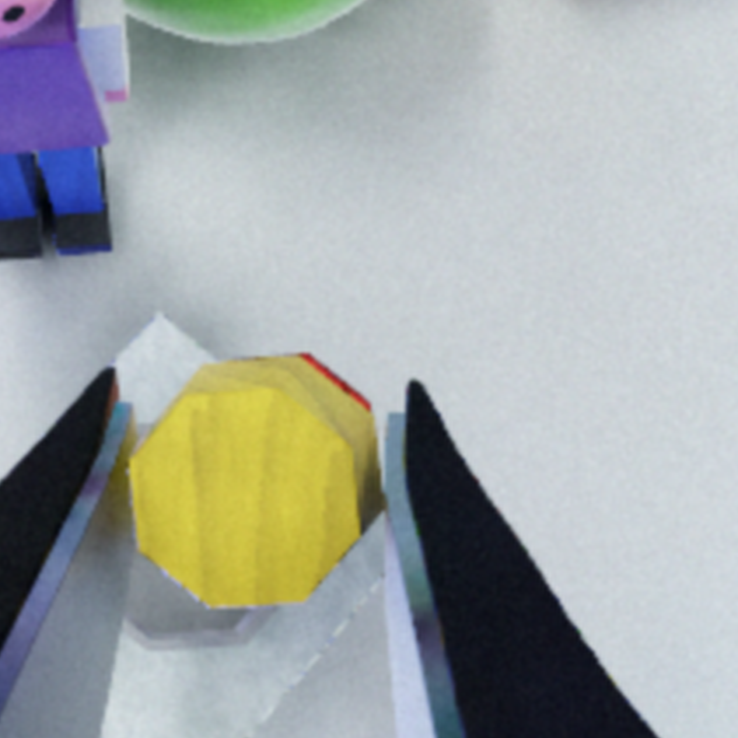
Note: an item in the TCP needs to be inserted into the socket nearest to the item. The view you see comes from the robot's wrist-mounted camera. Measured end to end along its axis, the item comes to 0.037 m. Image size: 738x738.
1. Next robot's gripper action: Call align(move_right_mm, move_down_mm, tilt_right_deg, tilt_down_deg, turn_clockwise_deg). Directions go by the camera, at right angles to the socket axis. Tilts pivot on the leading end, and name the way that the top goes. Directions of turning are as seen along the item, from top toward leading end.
align(-10.1, 9.7, 9, -14, 0)
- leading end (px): (280, 448)
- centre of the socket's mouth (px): (185, 534)
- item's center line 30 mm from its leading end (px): (252, 488)
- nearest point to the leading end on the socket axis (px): (185, 527)
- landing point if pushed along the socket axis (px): (266, 466)
